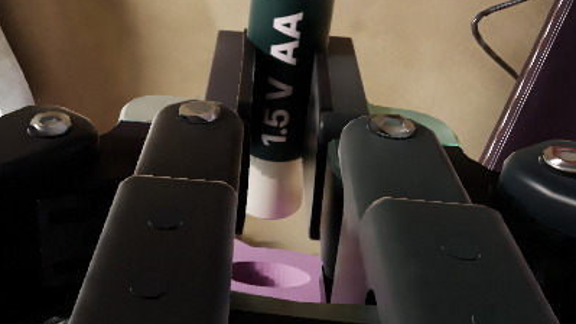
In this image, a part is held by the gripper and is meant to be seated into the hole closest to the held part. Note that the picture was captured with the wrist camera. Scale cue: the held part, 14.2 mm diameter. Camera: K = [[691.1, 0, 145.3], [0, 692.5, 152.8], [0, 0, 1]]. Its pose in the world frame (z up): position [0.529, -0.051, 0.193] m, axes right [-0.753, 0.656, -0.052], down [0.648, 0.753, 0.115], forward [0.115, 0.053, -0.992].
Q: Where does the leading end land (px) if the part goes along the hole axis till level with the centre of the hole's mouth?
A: [261, 279]
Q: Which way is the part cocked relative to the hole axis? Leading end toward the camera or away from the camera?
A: away
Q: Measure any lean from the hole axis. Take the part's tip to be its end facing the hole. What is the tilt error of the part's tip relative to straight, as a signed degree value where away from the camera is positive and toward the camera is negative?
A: +30°
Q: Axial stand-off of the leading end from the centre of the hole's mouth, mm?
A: 16 mm
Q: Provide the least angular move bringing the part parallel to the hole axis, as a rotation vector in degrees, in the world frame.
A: [22, -21, -1]
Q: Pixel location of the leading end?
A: [266, 203]
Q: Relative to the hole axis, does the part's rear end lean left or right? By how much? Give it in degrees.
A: 3 deg right
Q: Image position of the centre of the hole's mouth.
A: [264, 273]
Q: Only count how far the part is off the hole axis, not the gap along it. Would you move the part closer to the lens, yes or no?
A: No
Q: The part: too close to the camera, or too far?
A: Too close
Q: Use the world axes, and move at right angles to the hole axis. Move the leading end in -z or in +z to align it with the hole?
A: -z
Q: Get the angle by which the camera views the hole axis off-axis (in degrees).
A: 74
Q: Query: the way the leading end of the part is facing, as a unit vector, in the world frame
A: [0.58, 0.64, -0.50]
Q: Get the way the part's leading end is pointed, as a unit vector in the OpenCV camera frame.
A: [0.01, 0.80, 0.59]
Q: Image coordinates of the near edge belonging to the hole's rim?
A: [263, 286]
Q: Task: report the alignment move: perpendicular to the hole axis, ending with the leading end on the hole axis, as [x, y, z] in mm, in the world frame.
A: [-0.8, 0.8, -5.0]
